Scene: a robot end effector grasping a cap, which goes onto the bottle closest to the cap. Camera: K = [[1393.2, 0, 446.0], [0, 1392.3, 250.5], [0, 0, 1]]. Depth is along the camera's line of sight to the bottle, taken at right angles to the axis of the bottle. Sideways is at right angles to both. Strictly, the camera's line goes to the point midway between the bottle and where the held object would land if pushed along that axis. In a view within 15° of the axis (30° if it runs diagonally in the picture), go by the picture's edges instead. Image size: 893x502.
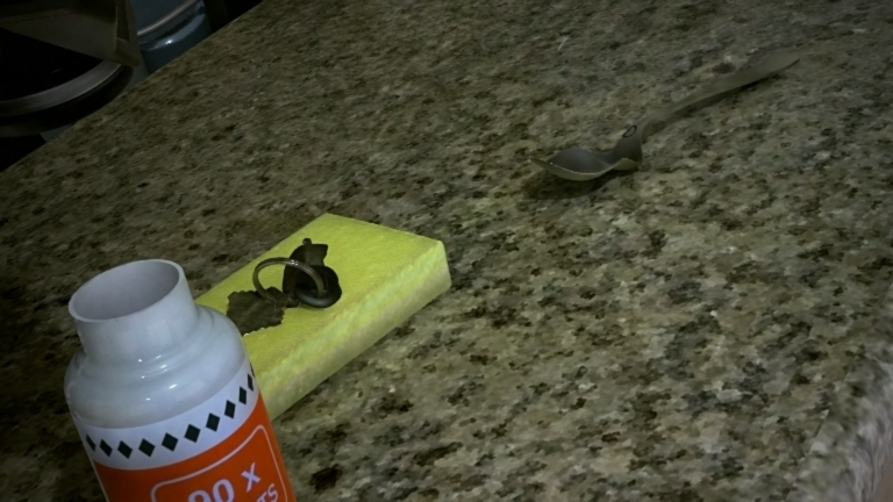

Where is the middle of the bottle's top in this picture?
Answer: (126, 289)

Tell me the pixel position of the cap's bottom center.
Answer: (53, 93)

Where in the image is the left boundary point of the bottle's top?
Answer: (67, 310)

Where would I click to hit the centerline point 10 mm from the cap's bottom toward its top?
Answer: (38, 56)

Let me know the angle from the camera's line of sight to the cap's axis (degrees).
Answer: 66.5

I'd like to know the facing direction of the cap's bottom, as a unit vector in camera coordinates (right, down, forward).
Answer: [0.20, 0.80, 0.56]

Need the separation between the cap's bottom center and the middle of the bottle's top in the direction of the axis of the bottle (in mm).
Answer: 61.4

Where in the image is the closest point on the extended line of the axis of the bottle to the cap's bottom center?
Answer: (48, 79)

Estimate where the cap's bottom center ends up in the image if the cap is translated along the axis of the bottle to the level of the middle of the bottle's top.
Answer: (132, 308)

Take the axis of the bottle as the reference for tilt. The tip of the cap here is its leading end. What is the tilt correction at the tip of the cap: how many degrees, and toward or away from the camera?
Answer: 5.9° toward the camera

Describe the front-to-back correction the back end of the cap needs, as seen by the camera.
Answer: Leaning away from the camera

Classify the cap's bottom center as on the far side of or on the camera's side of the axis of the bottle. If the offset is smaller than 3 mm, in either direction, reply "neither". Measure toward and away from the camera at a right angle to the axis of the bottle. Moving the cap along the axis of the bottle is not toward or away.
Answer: camera's side

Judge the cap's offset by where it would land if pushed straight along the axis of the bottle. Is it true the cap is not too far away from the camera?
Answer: Yes
